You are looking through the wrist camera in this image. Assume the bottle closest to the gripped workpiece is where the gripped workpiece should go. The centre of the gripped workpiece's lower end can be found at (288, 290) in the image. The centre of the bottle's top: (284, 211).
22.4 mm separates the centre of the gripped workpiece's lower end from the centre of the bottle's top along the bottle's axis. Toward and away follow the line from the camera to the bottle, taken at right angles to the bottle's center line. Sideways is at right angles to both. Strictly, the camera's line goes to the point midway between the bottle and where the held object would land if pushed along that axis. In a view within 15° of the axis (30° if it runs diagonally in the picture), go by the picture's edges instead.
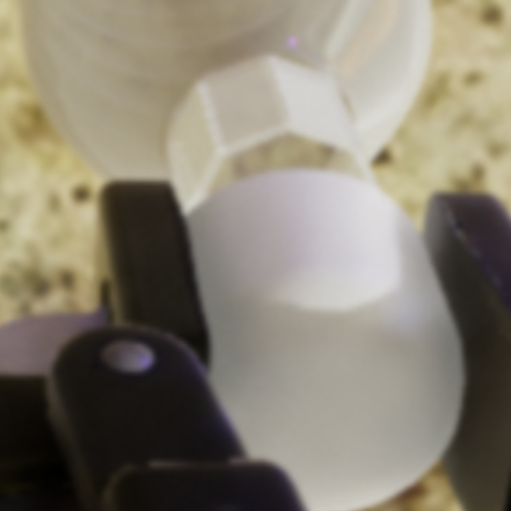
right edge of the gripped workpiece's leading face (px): (426, 249)
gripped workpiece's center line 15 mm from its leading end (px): (311, 371)
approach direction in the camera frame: [0.00, -0.53, 0.85]
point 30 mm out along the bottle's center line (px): (331, 357)
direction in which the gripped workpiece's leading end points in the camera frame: [0.02, -0.52, 0.85]
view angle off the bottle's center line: 31°
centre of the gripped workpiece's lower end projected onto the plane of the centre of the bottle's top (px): (257, 187)
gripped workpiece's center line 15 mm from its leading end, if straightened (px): (313, 373)
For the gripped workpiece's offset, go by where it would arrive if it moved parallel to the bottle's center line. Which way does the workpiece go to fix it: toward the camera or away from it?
Away from the camera, 4.2 mm.
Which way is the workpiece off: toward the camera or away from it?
Toward the camera, 4.2 mm.
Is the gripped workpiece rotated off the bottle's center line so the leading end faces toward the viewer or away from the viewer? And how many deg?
away, 1°
